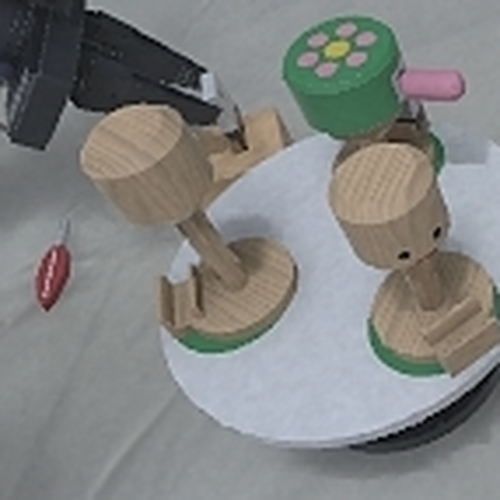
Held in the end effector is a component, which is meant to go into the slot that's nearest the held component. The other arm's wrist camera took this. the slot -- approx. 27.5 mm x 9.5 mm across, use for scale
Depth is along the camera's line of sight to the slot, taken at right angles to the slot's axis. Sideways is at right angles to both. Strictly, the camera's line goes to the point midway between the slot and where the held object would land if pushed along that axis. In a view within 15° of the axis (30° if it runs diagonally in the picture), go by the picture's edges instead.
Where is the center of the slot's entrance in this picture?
(238, 138)

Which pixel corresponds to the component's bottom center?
(236, 127)

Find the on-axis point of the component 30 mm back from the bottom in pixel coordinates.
(212, 91)

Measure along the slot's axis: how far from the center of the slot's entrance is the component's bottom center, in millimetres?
Hard to tell at this size: about 0 to 51 mm. A closer look would settle it.

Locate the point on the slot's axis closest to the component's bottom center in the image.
(234, 132)

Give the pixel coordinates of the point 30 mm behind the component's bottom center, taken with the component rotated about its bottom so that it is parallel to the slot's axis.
(214, 91)

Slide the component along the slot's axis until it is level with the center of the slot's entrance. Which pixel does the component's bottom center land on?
(240, 134)

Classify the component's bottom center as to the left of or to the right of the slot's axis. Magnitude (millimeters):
Right, 2.5 mm

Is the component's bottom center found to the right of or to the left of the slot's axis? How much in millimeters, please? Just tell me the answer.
Right, 2.5 mm

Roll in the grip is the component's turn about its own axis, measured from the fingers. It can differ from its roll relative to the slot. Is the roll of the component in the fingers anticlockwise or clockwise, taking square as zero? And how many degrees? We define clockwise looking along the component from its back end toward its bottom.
Unclear from this view: somewhere between 26° clockwise and 6° anticlockwise. A closer look or another angle would help.

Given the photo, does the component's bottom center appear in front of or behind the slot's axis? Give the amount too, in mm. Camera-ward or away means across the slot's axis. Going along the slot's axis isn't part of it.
Can't tell exactly from this view: somewhere between 2.0 mm in front and 13.0 mm behind. I'd look again from closer, or from another side.

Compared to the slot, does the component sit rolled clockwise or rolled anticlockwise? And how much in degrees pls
Unclear from this view: probably between 16° clockwise and 15° anticlockwise. I'd look again from closer, or from another side.
